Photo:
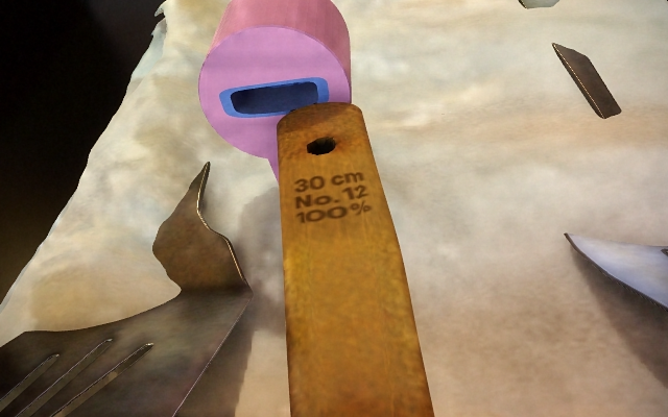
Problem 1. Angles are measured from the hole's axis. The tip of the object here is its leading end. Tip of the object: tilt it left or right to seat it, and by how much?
Right by 5.9°
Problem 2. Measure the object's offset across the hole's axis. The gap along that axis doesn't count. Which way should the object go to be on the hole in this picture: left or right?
left
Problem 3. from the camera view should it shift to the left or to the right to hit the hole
to the left
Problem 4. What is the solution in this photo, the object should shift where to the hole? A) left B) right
A
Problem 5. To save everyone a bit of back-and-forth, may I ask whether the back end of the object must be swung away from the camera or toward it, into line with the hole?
Away
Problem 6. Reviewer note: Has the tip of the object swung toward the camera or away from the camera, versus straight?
The tip has swung 3.2° away from the camera.
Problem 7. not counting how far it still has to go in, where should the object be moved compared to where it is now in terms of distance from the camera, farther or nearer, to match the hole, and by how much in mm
nearer, 2.5 mm
